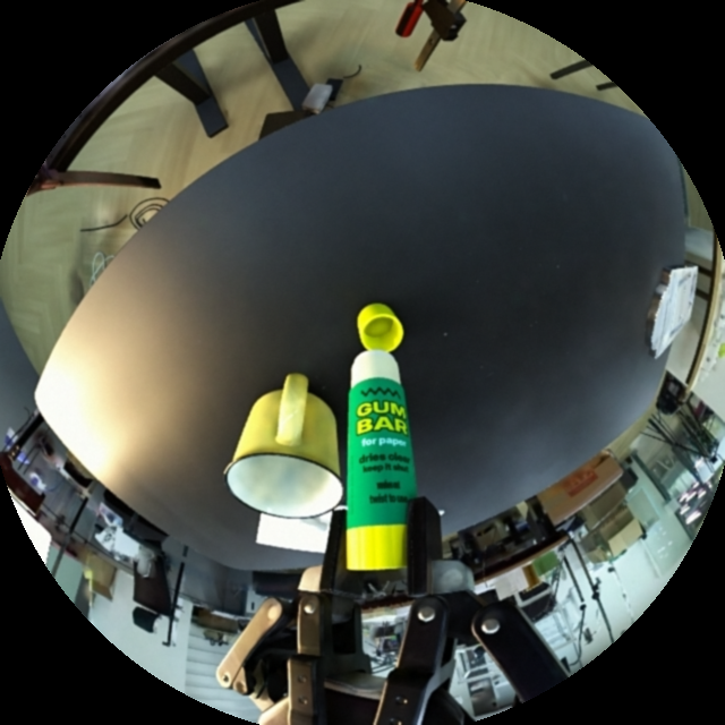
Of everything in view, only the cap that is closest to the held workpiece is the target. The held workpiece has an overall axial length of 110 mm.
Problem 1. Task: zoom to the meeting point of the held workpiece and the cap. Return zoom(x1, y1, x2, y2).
zoom(230, 280, 470, 520)
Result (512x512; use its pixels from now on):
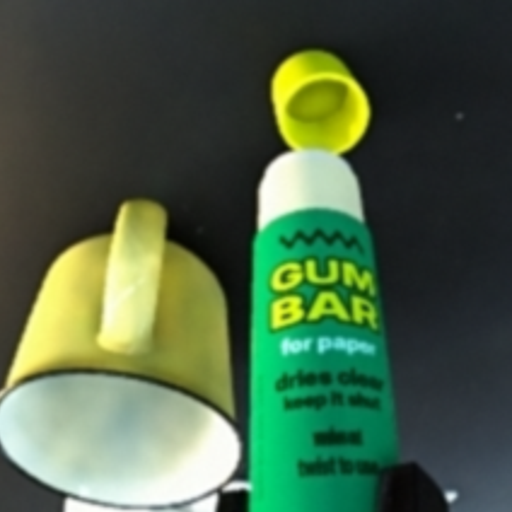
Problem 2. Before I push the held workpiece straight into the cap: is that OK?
Not yet. Swing the held workpiece's tail end 10 degrees to the right and 14 degrees nearer to the camera, pivoting on its leading end. Shift the held workpiece 11 mm to the right. Then push it straight in.
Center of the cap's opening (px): [324, 116]
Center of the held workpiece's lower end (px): [308, 179]
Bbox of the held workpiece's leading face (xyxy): [264, 147, 352, 208]
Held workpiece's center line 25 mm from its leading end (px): [313, 251]
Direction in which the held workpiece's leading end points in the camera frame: [-0.01, -0.71, 0.70]
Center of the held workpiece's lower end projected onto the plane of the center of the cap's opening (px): [293, 128]
